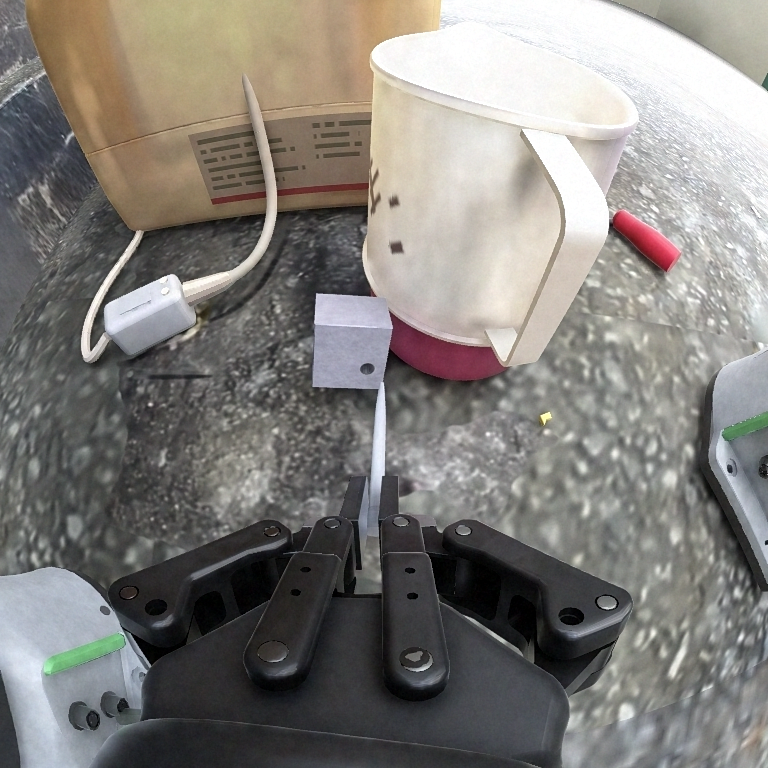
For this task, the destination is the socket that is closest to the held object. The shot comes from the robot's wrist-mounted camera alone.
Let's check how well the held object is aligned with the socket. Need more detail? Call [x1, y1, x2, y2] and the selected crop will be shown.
[330, 340, 430, 440]
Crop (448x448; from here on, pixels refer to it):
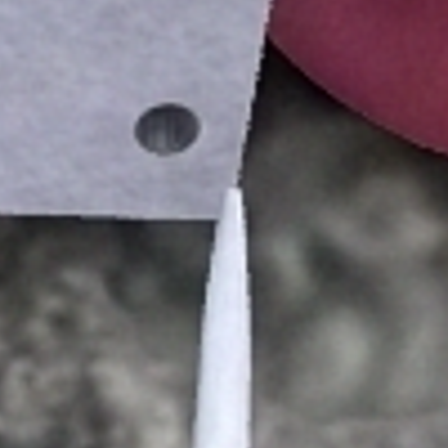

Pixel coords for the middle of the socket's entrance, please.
[167, 129]

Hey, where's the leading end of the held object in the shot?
[232, 195]

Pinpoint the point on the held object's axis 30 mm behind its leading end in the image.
[223, 380]

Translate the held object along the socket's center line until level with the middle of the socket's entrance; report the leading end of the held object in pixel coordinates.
[223, 144]

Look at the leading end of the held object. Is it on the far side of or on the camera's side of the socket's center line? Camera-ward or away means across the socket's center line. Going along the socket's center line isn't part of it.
Far side

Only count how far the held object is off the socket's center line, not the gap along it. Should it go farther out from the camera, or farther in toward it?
Farther in toward the camera, 3.7 mm.

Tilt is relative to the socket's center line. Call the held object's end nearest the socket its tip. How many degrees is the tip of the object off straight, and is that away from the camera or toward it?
2°, toward the camera

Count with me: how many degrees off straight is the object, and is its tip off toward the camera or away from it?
2 degrees, toward the camera.

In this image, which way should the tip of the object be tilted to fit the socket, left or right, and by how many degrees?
Left, 8 degrees

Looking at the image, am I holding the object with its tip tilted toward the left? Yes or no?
No
